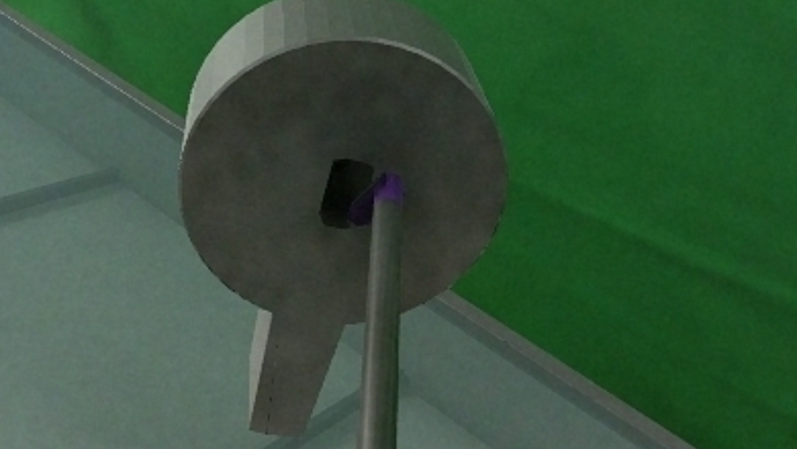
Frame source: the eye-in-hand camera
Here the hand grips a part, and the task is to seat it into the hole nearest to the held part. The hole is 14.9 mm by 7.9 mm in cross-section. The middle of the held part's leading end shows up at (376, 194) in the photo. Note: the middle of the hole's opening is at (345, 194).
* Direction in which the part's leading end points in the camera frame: [0.05, -0.52, 0.85]
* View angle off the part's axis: 29°
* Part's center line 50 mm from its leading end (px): (364, 361)
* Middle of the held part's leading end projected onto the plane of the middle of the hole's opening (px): (375, 188)
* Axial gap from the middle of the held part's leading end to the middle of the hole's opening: 2.2 mm

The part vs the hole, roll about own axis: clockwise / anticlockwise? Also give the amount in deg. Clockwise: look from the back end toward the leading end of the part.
Clockwise, 29°

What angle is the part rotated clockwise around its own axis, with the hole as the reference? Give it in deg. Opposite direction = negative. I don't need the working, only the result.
29
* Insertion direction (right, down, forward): [-0.08, -0.53, 0.84]

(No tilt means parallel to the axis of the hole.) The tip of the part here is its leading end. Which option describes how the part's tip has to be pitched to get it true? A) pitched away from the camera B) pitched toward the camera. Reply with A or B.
B

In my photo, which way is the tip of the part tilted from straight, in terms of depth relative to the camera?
Away from the camera

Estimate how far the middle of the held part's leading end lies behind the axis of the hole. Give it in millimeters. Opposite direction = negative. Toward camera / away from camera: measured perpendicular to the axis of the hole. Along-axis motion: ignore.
-0.3

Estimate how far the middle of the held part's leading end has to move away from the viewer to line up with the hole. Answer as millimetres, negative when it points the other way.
0.3

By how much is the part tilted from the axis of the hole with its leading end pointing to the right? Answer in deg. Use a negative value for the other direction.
7

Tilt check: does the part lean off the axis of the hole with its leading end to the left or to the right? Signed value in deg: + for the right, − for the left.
7
